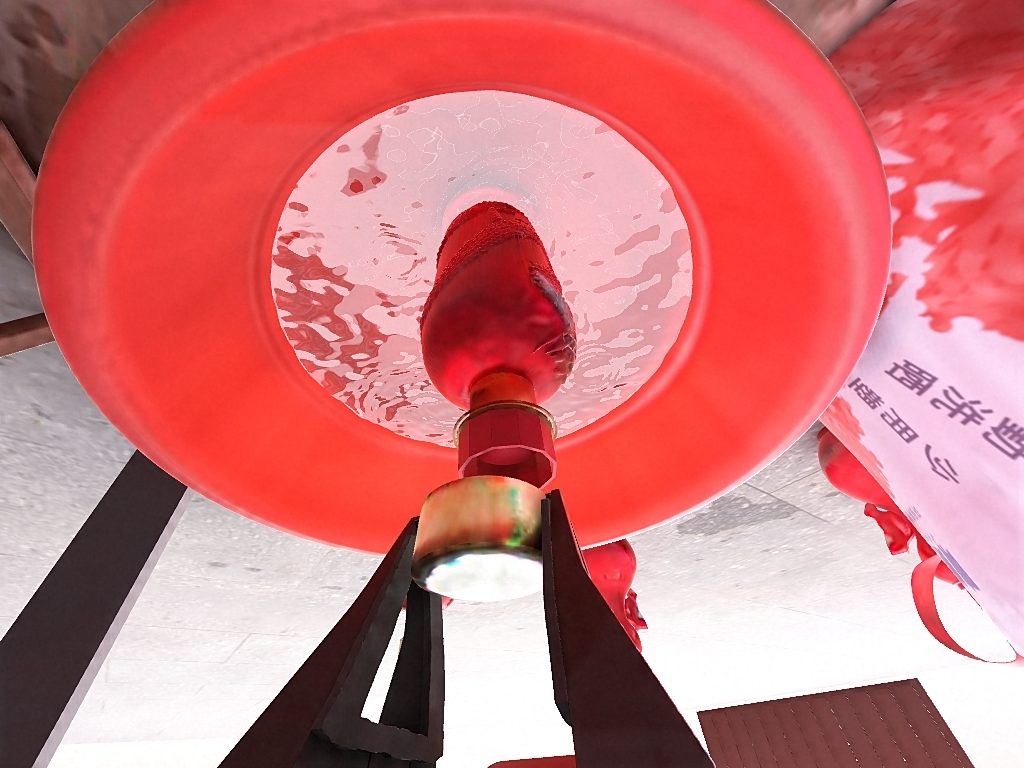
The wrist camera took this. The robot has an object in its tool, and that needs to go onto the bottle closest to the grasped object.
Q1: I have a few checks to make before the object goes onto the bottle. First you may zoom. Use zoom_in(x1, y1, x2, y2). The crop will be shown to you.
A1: zoom_in(320, 420, 570, 670)
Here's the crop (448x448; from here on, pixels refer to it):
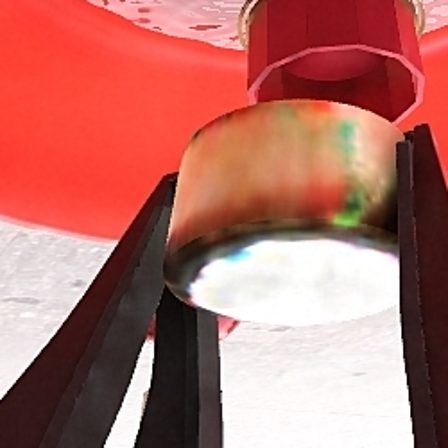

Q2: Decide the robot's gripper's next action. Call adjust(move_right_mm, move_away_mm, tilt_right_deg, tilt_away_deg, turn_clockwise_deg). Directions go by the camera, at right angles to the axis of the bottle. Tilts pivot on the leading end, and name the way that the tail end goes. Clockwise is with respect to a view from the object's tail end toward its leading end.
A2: adjust(8.8, 7.1, 2, 3, 0)
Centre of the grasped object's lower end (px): [298, 162]
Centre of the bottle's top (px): [336, 97]
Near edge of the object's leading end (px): [292, 97]
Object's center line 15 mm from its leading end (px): [298, 238]
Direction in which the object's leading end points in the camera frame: [-0.05, -0.68, 0.73]

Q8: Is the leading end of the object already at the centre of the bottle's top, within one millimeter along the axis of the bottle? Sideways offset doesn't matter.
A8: No
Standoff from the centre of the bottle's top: 18.5 mm
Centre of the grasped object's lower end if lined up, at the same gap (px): [342, 175]
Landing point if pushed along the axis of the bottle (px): [296, 82]
